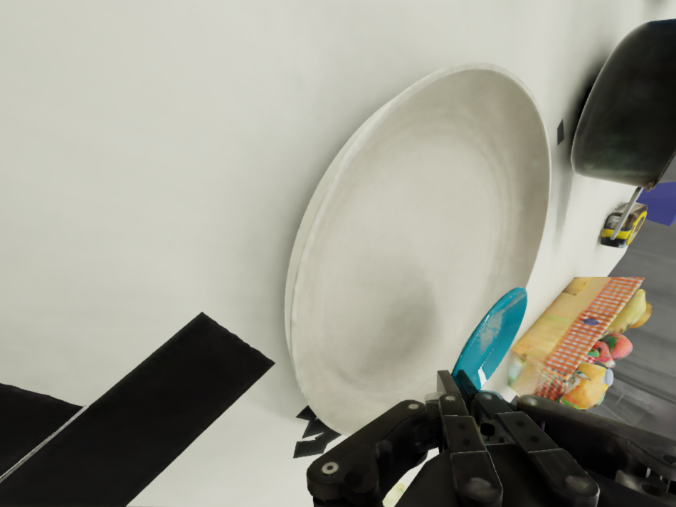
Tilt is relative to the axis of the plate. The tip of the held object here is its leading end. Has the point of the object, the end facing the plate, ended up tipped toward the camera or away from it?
Toward the camera
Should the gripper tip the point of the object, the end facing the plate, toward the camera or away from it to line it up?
Away from it
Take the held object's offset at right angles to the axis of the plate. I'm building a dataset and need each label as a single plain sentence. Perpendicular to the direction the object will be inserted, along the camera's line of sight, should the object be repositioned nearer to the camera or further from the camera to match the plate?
It should be repositioned nearer to the camera.
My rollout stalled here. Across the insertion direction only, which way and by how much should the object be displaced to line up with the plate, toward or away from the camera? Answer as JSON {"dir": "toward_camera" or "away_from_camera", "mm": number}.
{"dir": "toward_camera", "mm": 11.6}
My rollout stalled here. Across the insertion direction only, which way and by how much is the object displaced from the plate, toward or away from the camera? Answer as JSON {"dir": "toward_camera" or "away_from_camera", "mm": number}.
{"dir": "away_from_camera", "mm": 11.6}
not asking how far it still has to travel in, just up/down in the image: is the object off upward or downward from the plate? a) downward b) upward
a
